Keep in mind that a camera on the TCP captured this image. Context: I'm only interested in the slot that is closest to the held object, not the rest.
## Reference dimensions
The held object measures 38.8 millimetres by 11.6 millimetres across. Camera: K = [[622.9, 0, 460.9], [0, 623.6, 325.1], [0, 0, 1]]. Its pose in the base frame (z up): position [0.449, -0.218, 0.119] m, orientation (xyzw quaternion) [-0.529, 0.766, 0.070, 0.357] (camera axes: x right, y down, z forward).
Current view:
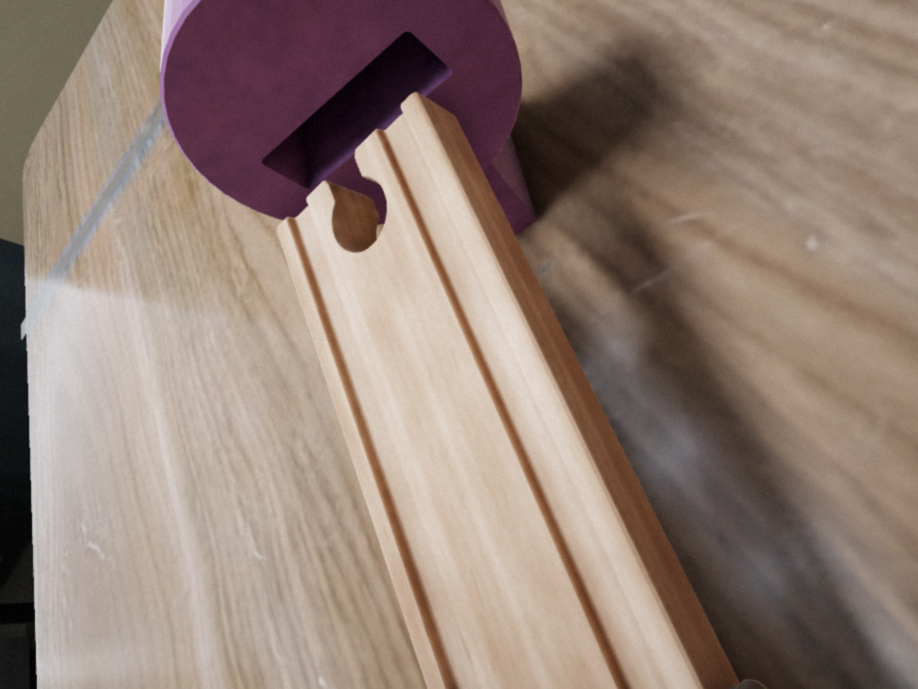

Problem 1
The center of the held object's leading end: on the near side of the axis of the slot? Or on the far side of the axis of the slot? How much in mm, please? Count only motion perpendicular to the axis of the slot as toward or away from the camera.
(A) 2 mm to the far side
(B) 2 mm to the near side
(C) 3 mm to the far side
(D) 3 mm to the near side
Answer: C
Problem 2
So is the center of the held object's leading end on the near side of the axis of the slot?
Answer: No
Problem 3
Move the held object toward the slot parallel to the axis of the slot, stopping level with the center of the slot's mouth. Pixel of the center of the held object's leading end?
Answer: (355, 132)
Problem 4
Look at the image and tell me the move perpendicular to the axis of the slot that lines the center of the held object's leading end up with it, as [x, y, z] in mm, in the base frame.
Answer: [0.0, -2.1, 2.5]
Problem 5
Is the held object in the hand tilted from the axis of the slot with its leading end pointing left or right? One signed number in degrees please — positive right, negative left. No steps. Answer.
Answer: -11
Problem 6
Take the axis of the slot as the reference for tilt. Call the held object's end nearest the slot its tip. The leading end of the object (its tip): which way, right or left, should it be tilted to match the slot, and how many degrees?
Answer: Right, 11°
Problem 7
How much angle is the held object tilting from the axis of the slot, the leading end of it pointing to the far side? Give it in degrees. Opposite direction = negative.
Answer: -5
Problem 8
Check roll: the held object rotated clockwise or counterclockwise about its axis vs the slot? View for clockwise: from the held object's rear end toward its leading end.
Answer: Counterclockwise
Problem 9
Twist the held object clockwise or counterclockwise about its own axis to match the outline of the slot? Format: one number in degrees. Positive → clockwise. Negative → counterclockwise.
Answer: 2
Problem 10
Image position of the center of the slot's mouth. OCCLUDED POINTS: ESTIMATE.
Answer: (352, 119)
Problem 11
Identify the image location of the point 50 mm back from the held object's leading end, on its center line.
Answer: (462, 420)
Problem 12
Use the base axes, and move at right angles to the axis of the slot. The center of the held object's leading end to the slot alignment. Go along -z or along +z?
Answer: +z
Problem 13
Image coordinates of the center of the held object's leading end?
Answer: (361, 172)
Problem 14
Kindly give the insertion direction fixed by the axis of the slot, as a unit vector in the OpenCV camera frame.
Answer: [-0.18, -0.86, 0.47]
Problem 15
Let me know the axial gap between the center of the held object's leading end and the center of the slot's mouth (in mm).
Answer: 10 mm
